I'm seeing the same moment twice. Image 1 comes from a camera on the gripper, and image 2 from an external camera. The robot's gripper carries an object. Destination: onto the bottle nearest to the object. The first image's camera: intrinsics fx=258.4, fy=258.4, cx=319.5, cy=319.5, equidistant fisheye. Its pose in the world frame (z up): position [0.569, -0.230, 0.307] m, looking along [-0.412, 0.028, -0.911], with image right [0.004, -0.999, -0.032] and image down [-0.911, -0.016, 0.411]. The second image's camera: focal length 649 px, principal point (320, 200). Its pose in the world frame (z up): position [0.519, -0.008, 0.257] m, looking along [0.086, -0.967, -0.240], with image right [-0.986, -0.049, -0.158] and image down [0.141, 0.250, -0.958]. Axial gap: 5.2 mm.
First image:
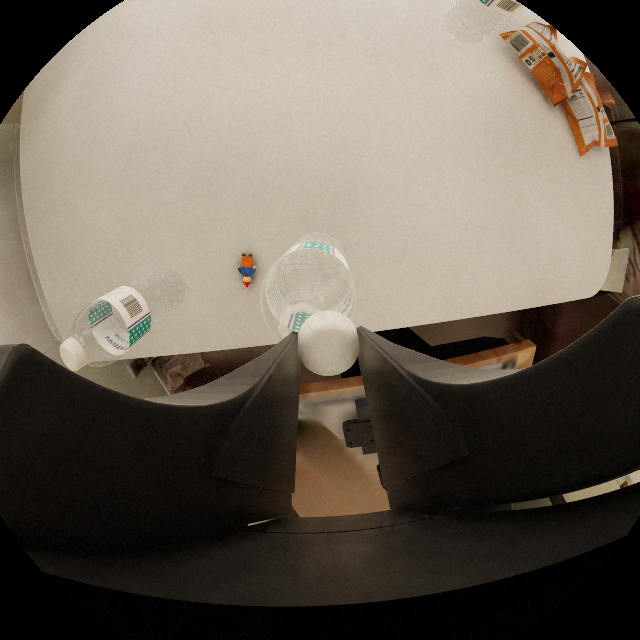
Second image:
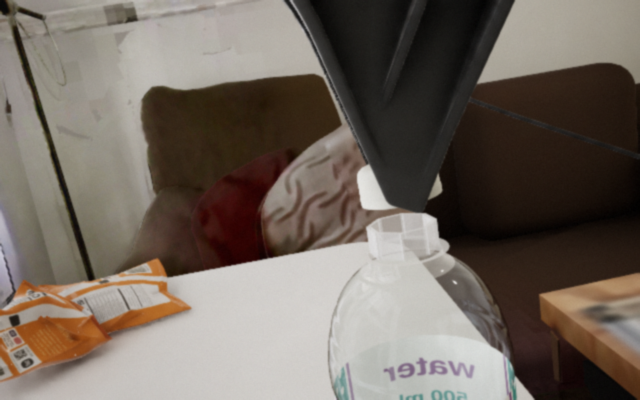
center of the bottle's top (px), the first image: (301, 330)
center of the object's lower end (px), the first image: (327, 339)
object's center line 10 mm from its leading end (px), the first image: (328, 348)
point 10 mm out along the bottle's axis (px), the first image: (299, 339)
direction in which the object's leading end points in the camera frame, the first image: [-0.01, -0.35, 0.94]
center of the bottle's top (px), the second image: (400, 223)
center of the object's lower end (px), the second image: (401, 197)
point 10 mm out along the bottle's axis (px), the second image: (397, 194)
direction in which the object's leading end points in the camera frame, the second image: [0.22, 0.96, 0.19]
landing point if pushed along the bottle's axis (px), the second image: (403, 211)
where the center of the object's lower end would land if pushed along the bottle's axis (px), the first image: (327, 334)
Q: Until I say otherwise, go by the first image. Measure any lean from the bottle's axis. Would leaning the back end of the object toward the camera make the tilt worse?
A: Yes
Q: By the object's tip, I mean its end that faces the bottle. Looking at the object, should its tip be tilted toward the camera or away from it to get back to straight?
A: toward
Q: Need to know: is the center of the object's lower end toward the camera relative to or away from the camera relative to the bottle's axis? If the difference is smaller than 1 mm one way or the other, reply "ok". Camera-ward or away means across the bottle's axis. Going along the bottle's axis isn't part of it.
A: ok
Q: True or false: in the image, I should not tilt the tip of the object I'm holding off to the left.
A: True
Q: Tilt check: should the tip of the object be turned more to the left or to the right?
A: right
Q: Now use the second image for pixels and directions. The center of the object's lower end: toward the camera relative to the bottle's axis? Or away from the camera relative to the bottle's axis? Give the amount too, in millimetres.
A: away, 13.2 mm
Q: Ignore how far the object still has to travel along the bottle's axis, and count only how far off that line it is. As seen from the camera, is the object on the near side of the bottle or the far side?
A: far
